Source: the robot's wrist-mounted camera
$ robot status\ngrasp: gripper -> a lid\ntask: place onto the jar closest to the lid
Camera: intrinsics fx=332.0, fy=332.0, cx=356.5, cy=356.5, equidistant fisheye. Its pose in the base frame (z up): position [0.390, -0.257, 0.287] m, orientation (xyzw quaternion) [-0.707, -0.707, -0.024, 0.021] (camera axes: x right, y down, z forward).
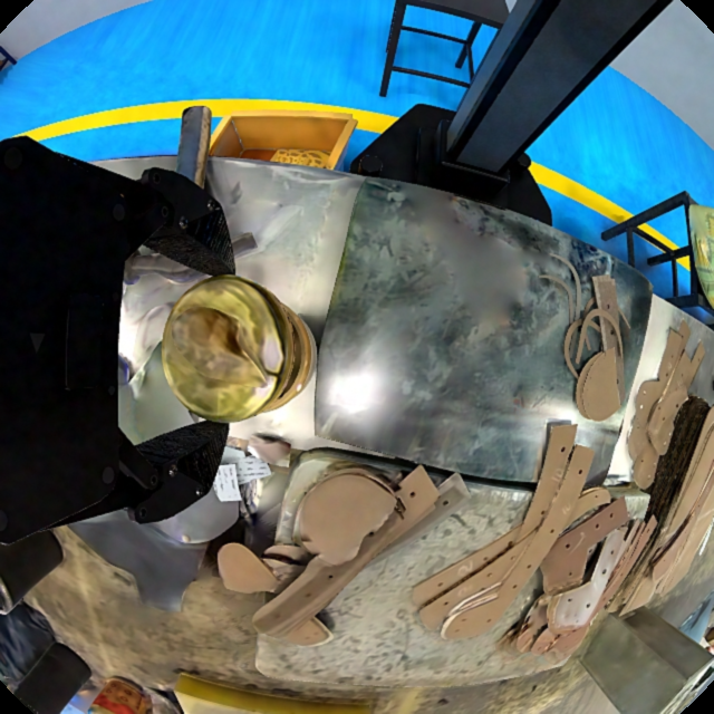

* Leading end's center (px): [226, 348]
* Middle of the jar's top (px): [246, 354]
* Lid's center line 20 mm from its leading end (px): [209, 347]
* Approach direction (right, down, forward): [-0.06, 0.00, 1.00]
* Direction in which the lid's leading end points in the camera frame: [0.09, 0.00, 1.00]
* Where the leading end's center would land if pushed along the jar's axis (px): [240, 349]
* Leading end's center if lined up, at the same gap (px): [233, 354]
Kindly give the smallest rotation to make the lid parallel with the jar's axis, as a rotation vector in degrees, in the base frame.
[-9, 0, 0]
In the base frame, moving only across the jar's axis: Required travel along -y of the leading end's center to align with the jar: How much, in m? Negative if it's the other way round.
-0.004
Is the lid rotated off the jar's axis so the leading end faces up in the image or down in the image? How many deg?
0.1° down
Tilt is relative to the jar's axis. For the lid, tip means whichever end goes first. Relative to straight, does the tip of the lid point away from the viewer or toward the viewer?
toward
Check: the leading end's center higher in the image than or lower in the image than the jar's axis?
Higher
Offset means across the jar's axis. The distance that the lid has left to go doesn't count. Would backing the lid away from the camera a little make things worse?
Yes
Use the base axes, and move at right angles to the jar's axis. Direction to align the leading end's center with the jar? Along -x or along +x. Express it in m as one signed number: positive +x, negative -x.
0.003
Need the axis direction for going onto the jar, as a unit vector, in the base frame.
[0.00, 0.00, -1.00]
